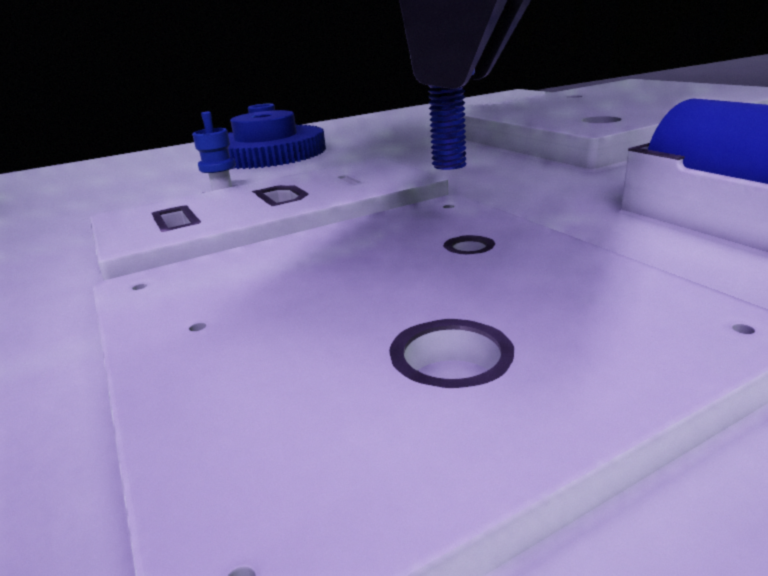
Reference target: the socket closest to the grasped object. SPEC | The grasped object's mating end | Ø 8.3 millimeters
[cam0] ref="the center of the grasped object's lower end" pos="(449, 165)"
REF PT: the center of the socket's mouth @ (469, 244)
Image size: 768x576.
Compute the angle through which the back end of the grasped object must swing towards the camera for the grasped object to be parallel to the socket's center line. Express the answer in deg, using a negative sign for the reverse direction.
0
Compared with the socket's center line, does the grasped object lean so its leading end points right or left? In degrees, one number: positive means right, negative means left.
1
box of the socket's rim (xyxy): [451, 238, 486, 251]
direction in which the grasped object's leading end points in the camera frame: [0.09, 0.89, 0.45]
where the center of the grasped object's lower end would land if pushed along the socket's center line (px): (450, 243)
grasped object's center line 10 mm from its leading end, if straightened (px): (448, 122)
